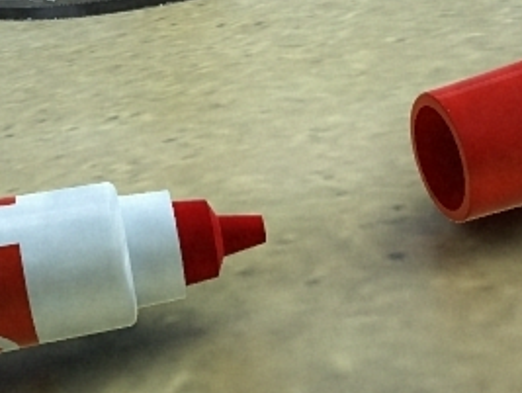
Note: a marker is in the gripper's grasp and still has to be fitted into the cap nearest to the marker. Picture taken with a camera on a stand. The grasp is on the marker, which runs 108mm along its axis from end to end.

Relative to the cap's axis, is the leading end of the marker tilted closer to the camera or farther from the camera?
Closer

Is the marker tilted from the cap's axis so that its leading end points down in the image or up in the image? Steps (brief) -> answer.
Leading end at [263, 228]
20 mm back along its center line: [87, 259]
If it were straight, that would be at [93, 280]
The difference has a component of 22.0 px up in the image
At about 9.04 px/mm, that's 22.0 / 9.04 = 2.4 mm
Its rear end leans asin(2.4 / 20) = 7° that way, so its leading end points down in the image
Final answer: Down

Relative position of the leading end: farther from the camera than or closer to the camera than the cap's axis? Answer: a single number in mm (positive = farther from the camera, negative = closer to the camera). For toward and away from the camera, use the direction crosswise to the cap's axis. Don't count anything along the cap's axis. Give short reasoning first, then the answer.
Leading end at [263, 228], cap at [438, 158]
Gap along the axis ≈ 24.1 mm
Pushed straight in, it lands at [451, 171]
Its miss has a component of 8.0 px closer to the camera
Scale that way ≈ 3.14 px/mm
Offset = 8.0 / 3.14 = 2.5 mm
Final answer: -2.5

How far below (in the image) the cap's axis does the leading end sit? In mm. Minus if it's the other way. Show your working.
Leading end at [263, 228], cap at [438, 158]
Gap along the axis ≈ 24.1 mm
Pushed straight in, it lands at [451, 171]
Its miss has a component of 15.7 px down in the image
Scale that way ≈ 8.28 px/mm
Offset = 15.7 / 8.28 = 1.9 mm
Final answer: 1.9

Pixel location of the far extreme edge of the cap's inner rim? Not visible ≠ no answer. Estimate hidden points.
[420, 164]

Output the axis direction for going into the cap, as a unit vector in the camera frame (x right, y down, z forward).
[0.92, -0.27, 0.27]

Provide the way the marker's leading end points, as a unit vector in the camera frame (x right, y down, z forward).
[0.97, -0.16, 0.17]
